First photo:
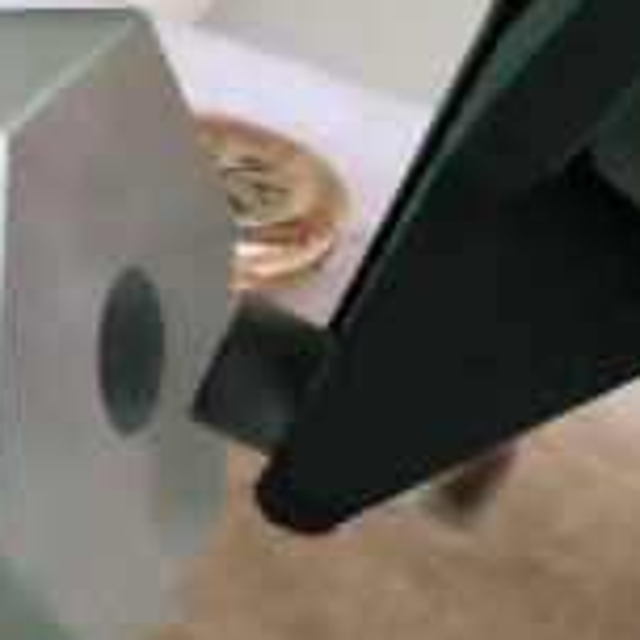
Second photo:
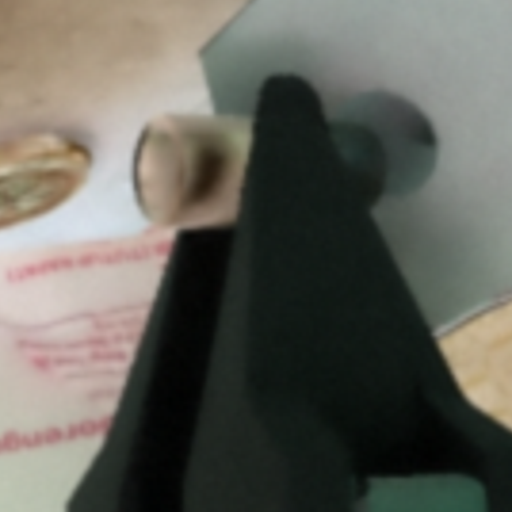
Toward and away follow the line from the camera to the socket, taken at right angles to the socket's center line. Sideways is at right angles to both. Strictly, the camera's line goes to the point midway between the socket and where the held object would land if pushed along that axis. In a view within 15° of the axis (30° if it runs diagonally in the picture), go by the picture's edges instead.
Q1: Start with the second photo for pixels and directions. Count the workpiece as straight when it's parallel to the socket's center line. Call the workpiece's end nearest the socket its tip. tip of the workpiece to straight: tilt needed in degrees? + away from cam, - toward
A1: +4.0°
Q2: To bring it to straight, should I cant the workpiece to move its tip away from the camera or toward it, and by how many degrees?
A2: Tip away from the camera, 4.0°
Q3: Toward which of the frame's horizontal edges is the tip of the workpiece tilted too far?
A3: Toward the bottom edge
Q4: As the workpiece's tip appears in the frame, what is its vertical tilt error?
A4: Tip tilted down
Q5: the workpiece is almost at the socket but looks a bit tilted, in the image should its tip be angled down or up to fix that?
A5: its tip should be angled up.
